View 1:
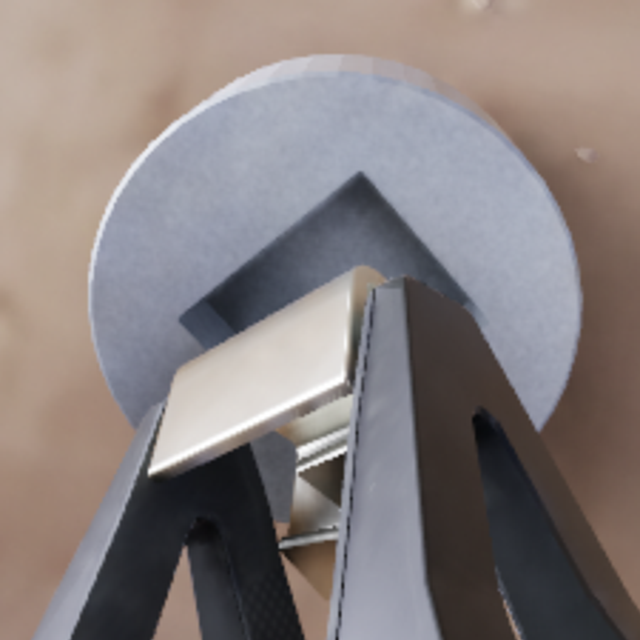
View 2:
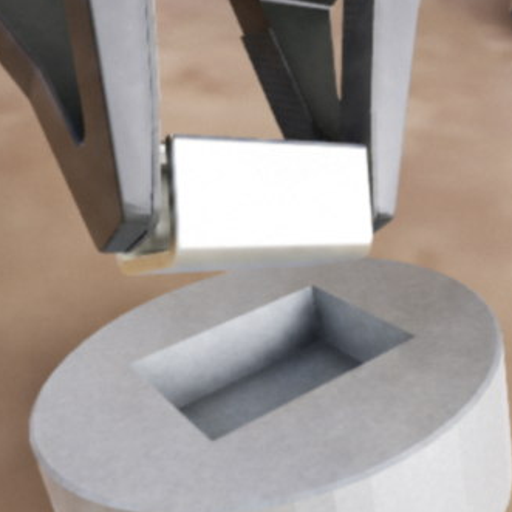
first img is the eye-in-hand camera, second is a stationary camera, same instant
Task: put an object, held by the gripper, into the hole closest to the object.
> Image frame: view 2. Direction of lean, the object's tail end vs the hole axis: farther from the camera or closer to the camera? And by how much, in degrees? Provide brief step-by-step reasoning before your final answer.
If it were straight, the object would be seen about 68° from end-on
It's seen about 92° from end-on
Its tail end leans 92 - 68 = 24° farther from the camera, so its leading end points closer to the camera
Answer: 24 deg farther

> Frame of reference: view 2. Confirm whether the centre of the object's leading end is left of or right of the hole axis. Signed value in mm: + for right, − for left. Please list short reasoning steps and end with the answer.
Leading end at [245, 267], hole at [270, 350]
Gap along the axis ≈ 16.7 mm
Pushed straight in, it lands at [264, 358]
Its miss has a component of 7.1 px left
Scale that way ≈ 6.11 px/mm
Offset = 7.1 / 6.11 = 1.2 mm
Answer: -1.2

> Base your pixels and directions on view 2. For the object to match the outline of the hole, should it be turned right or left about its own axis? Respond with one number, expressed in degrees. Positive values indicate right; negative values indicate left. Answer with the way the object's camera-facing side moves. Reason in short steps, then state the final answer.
Across its leading end, its midline runs from [144, 272] to [331, 262]
Matched to the hole, that would run from [144, 272] to [331, 262]
So it's rolled about 0°
Answer: 0

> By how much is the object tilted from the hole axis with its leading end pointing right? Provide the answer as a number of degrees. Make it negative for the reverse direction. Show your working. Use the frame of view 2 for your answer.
Leading end at [245, 267]
20 mm back along its center line: [237, 141]
If it were straight, that would be at [218, 144]
The difference has a component of 19.1 px right
At about 6.64 px/mm, that's 19.1 / 6.64 = 2.9 mm
Its tail end leans asin(2.9 / 20) = 8° that way, so its leading end points left
Answer: -8

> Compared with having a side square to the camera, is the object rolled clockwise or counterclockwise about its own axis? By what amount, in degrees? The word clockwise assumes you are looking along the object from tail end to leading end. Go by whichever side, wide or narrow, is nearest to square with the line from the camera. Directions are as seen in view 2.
26 deg counterclockwise

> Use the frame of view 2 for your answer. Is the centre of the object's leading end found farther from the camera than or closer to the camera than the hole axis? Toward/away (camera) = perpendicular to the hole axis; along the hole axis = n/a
Closer

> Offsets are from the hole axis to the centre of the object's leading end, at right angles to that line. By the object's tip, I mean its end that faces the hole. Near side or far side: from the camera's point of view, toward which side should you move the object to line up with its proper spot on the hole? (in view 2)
Far side
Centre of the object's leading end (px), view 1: [330, 357]
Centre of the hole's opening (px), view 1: [333, 320]
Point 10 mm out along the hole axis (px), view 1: [329, 350]
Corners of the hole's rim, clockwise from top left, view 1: [176, 318], [360, 169], [491, 322], [308, 456]
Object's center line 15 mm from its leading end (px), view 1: [320, 460]
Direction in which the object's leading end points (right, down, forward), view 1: [0.05, -0.65, 0.76]
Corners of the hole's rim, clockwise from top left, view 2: [128, 364], [312, 285], [416, 336], [212, 441]
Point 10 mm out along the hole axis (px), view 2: [259, 297]
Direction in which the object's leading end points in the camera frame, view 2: [0.07, 1.00, -0.05]
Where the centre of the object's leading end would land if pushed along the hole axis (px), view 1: [336, 305]
